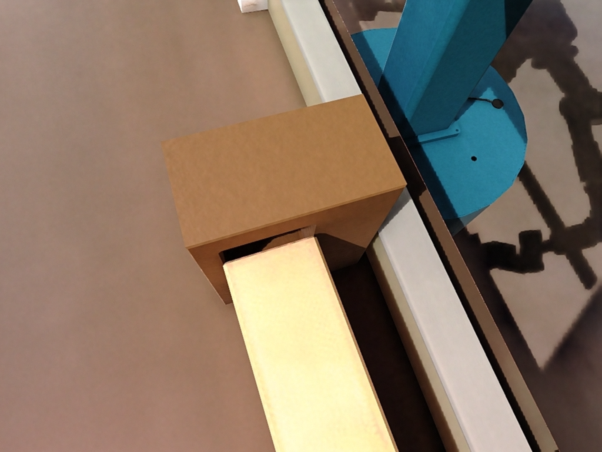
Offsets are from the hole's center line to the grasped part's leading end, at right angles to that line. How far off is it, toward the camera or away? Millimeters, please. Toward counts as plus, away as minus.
-2.0 mm
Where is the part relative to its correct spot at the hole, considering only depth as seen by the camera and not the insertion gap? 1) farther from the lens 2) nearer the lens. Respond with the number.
1
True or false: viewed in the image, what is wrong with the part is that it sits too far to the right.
False
